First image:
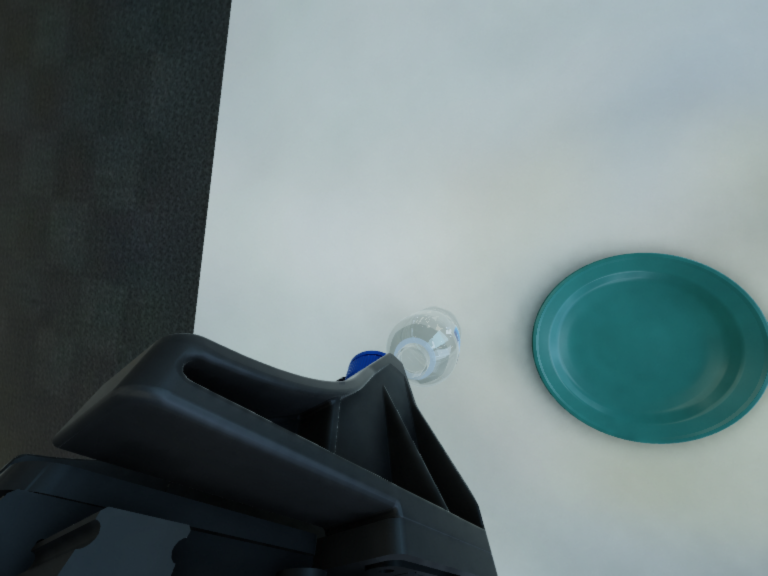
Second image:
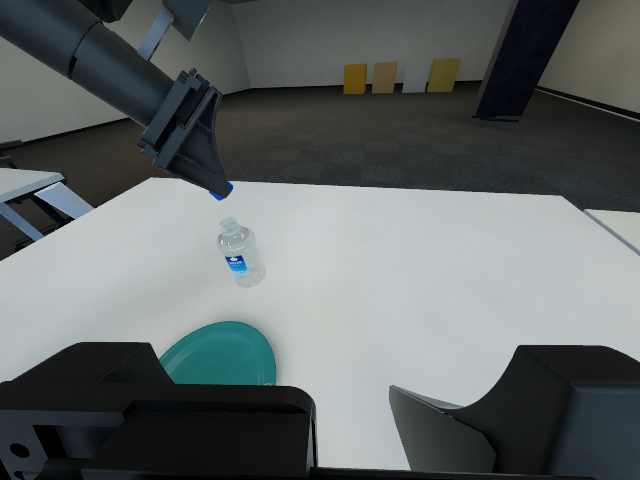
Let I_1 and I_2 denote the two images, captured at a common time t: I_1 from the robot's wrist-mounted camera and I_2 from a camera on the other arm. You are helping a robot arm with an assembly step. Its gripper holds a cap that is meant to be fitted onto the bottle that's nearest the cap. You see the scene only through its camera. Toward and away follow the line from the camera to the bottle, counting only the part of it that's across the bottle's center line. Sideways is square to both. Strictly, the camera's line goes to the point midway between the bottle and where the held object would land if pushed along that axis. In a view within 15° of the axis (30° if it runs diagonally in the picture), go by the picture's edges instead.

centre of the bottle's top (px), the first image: [410, 363]
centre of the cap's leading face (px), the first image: [374, 371]
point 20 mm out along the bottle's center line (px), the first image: [403, 372]
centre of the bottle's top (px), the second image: [228, 221]
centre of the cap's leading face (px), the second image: [225, 192]
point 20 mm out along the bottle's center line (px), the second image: [223, 210]
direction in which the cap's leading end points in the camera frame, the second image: [0.46, 0.54, 0.70]
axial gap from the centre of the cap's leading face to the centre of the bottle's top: 42 mm
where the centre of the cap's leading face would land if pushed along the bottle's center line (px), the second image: [234, 217]
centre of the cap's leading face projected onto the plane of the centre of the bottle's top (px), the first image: [395, 352]
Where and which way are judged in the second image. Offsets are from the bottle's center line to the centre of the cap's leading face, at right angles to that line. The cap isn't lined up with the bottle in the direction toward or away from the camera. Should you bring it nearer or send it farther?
Nearer
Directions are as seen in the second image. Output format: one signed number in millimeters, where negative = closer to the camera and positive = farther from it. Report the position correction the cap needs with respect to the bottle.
-6
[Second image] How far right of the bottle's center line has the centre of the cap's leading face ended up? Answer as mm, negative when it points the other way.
+11
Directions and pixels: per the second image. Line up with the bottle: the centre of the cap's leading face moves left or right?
left
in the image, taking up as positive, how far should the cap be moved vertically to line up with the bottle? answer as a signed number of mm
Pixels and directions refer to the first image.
-7 mm
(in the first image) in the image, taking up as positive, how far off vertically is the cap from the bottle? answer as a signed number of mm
+7 mm
